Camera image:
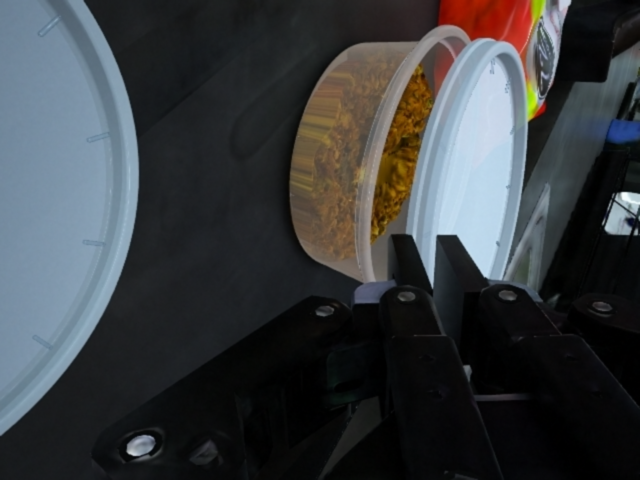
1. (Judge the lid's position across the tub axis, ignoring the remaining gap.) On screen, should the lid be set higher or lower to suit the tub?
higher
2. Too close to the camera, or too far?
Too close.
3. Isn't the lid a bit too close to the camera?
Yes
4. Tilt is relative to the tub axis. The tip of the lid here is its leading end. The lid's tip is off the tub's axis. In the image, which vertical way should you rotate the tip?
Up
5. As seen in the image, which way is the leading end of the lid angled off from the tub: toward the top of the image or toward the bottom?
bottom
